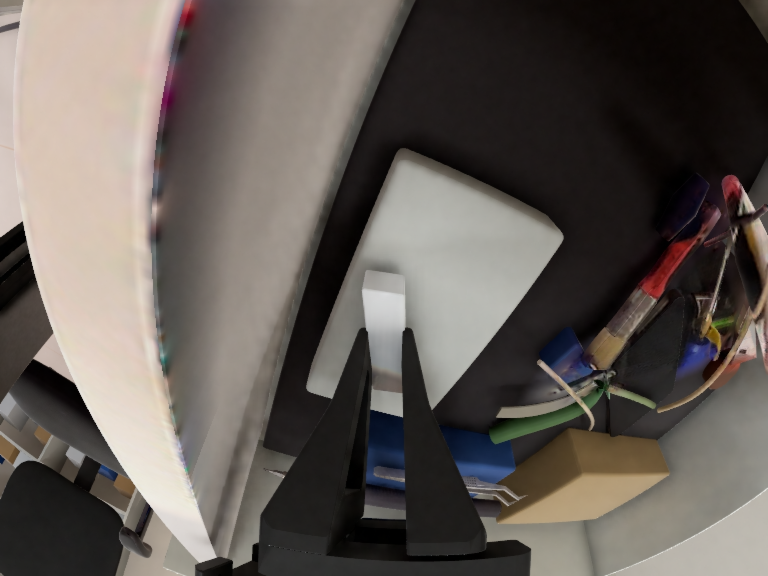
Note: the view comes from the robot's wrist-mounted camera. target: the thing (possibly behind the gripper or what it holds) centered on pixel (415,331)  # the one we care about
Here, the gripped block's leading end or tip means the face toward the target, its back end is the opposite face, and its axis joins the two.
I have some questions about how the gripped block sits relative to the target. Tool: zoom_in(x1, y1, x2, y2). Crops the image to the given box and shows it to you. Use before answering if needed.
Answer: zoom_in(200, 0, 670, 470)
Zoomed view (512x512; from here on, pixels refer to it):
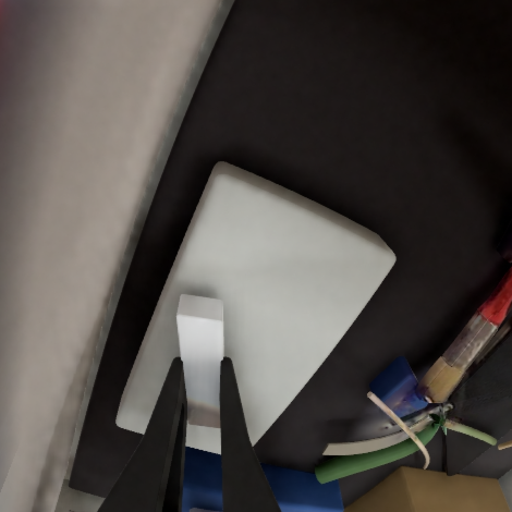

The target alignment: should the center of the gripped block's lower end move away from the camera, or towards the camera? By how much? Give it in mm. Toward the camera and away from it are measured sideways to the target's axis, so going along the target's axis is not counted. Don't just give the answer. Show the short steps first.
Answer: Leading end at [205, 355], target at [235, 360]
Gap along the axis ≈ 5.1 mm
Pushed straight on, it lands at [205, 346]
Its miss has a component of 14.0 px towards the camera
Scale that way ≈ 1.93 px/mm
Offset = 14.0 / 1.93 = 7.3 mm
Answer: 7.3 mm away

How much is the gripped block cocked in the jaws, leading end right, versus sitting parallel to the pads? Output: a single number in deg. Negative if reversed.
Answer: -1

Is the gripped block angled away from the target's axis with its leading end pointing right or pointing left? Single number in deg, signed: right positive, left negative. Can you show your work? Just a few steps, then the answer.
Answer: Leading end at [205, 355]
10 mm back along its center line: [203, 374]
If it were straight, that would be at [204, 374]
The difference has a component of 0.4 px left
At about 2.85 px/mm, that's 0.4 / 2.85 = 0.1 mm
Its back end leans asin(0.1 / 10) = 1° that way, so its leading end points right
Answer: +1

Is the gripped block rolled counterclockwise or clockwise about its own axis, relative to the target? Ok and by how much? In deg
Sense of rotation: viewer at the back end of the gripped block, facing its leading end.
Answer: 24° counterclockwise

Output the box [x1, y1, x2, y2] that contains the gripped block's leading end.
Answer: [181, 292, 224, 405]

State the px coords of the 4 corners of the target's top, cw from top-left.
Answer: [218, 174], [399, 259], [241, 460], [114, 427]

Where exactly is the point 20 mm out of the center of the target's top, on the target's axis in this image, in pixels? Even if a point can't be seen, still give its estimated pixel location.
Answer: [236, 398]

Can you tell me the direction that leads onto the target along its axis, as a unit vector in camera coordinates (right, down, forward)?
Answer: [0.04, -0.58, 0.81]

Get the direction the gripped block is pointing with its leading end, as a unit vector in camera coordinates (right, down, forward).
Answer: [0.06, -0.56, 0.83]
